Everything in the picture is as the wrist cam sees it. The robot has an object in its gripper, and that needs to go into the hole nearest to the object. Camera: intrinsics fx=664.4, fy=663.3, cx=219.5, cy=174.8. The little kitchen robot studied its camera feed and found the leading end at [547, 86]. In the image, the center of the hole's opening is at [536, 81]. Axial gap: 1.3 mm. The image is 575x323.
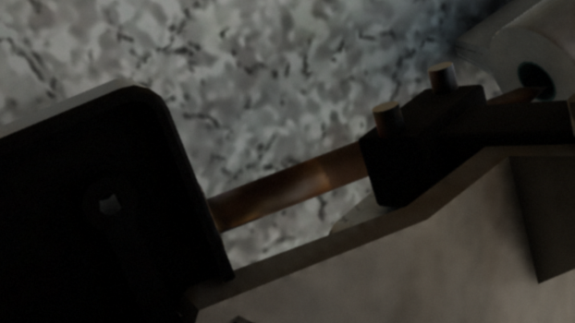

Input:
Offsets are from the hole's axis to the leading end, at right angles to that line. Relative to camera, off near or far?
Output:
Near
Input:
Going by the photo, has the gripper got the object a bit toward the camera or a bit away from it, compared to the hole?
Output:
A bit toward the camera, 5 mm.
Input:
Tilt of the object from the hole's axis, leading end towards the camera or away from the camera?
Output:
towards
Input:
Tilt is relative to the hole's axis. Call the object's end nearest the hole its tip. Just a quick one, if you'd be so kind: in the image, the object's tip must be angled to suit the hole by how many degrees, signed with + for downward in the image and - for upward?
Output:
-14°
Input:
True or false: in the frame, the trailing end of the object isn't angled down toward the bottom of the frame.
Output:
True
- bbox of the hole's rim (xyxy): [519, 63, 554, 99]
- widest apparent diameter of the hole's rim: 43 px
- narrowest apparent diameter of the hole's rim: 25 px
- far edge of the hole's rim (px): [526, 89]
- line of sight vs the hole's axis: 58°
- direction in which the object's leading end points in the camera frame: [0.93, -0.36, 0.04]
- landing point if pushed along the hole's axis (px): [551, 84]
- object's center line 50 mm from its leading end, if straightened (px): [397, 195]
